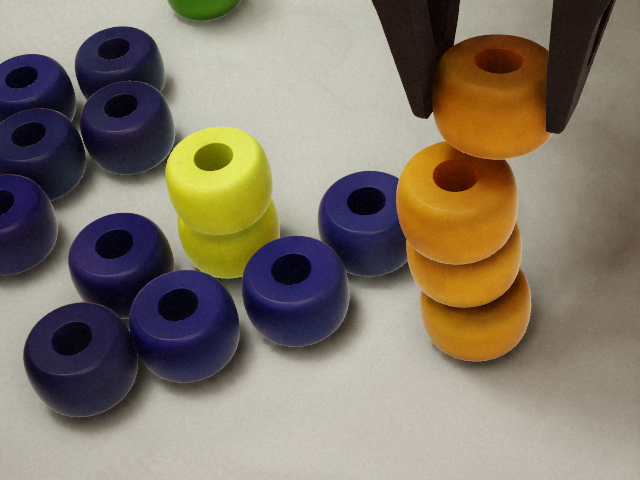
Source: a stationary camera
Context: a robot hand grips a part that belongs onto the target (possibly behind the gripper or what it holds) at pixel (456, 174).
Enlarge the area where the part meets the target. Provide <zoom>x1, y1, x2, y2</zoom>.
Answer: <zoom>320, 20, 640, 340</zoom>
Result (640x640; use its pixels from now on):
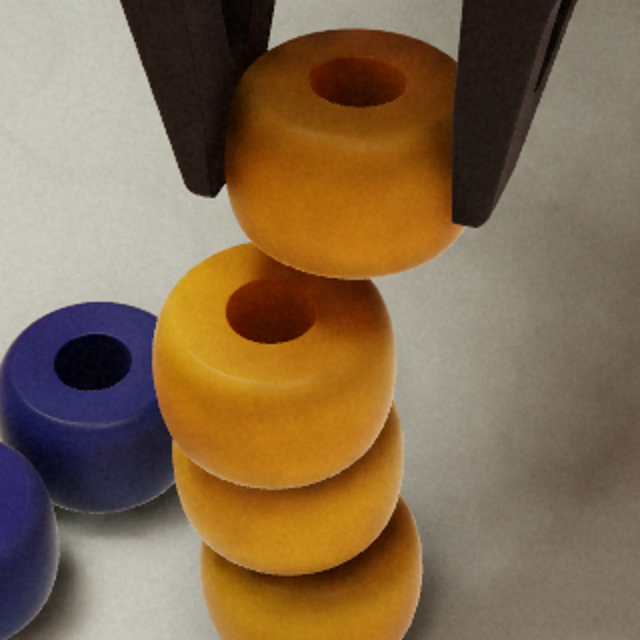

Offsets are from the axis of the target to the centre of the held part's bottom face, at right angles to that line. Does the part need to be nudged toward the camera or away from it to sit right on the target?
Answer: Toward it

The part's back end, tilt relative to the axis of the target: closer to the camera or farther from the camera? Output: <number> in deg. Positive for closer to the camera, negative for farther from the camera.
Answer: -9.3

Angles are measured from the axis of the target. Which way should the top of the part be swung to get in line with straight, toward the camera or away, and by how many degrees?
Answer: Toward the camera, 9.3°

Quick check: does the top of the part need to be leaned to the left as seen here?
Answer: Yes.
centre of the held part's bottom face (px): x=349, y=220
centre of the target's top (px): x=272, y=309
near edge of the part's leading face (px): x=352, y=287
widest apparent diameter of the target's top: 217 px
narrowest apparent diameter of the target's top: 155 px
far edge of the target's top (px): x=271, y=233
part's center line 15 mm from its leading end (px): x=356, y=107
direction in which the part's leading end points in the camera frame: [0.04, 0.77, 0.64]

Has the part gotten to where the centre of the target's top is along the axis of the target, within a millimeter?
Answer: no
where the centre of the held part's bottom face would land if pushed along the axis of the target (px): x=349, y=272
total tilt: 9.9°
